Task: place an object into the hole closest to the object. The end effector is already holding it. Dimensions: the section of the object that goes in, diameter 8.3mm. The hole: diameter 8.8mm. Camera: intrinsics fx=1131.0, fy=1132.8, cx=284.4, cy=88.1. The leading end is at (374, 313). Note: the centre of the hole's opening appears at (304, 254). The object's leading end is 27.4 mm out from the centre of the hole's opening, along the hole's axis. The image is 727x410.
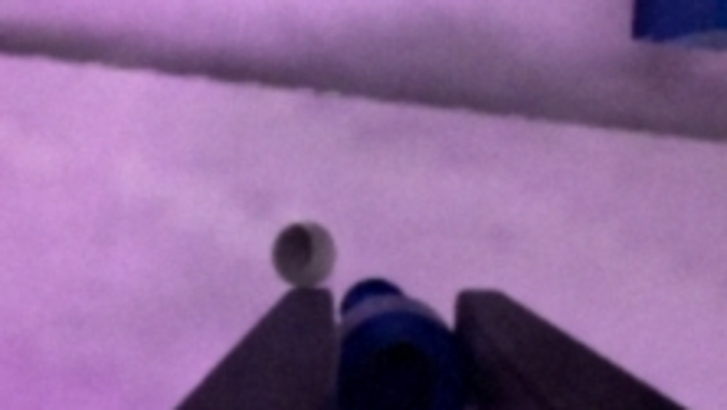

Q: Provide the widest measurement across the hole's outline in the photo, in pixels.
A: 66 px
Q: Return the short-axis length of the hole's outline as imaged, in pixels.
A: 62 px
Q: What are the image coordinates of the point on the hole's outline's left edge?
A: (272, 254)
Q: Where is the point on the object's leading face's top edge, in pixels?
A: (374, 277)
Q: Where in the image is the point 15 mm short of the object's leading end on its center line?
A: (385, 344)
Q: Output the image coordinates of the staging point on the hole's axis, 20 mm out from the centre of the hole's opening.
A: (342, 264)
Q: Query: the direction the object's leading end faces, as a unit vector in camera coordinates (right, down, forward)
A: [0.00, -0.01, 1.00]
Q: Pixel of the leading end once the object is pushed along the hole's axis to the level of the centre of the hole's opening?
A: (316, 291)
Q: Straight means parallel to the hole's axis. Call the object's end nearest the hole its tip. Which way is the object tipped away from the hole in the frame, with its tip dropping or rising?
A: rising
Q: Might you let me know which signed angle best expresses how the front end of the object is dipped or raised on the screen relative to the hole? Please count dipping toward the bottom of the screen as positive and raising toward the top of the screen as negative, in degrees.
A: -5.6°
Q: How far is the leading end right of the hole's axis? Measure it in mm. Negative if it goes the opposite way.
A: 1.7
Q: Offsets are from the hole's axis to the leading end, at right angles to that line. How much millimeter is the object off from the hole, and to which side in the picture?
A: 1.7 mm to the right
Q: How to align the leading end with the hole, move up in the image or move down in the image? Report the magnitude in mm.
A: Up, 5.1 mm
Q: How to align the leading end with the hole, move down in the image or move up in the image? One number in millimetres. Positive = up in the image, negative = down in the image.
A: 5.1
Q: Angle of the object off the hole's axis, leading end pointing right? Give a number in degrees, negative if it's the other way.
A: 12.4
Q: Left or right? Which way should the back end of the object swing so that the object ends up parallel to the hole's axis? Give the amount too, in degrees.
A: Right, 12.4°
